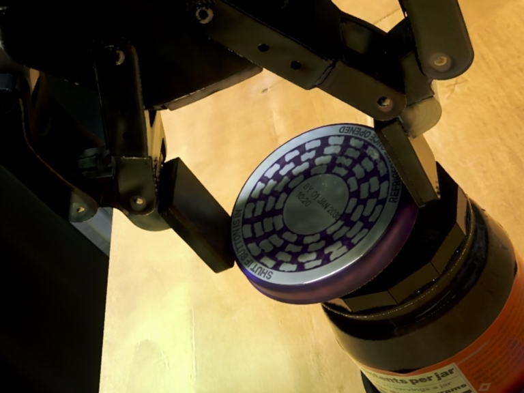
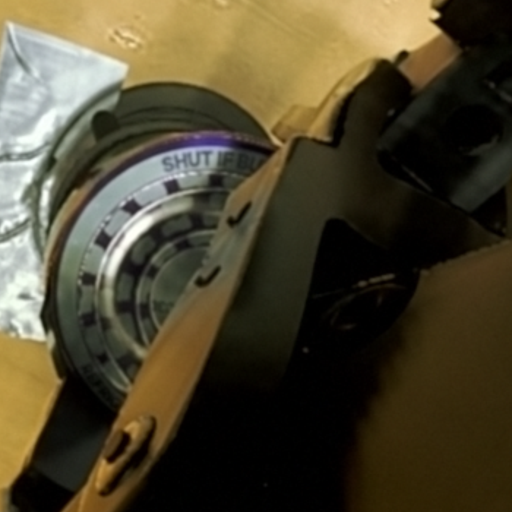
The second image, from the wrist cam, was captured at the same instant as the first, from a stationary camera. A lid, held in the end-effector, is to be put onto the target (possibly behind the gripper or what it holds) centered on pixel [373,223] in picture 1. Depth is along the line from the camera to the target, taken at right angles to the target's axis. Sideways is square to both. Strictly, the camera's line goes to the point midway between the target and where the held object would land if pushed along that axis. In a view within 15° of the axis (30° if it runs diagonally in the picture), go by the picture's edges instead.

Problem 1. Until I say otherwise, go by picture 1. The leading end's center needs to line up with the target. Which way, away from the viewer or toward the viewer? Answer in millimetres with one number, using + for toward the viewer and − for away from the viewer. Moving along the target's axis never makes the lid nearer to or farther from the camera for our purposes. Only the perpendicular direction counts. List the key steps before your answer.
Picture 1: leading end at (325, 215), target at (373, 223)
Picture 2: leading end at (212, 296), target at (171, 321)
Let g be the gap along the axis, d the offset away from picture 1's camera, and s the offset to the right in picture 1
s ≈ -11.3 mm
In picture 1 it looks 11.4 mm out along the axis: 0.76 g + 0.65 d + 0.02 s = 11.4
In picture 2 it looks 9.0 mm across the axis (right is positive): 0.96 d - 0.27 s = 9.0
Solving: g = 10.0 mm, d = 6.2 mm
Final answer: +6.2
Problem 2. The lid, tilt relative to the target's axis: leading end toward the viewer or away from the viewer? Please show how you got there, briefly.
If it were straight, the lid would be seen about 52° from end-on
It's seen about 44° from end-on
Its rear end leans 52 - 44 = 8° toward the viewer, so its leading end points away from the viewer
Final answer: away
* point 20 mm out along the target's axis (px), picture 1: (345, 185)
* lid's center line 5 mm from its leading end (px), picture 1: (318, 207)
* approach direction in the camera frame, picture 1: [0.53, 0.63, 0.57]
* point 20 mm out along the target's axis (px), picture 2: (171, 355)
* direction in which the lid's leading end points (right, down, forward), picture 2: [0.09, -0.30, 0.95]
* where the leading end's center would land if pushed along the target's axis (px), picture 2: (209, 282)
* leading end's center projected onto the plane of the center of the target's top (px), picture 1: (339, 234)
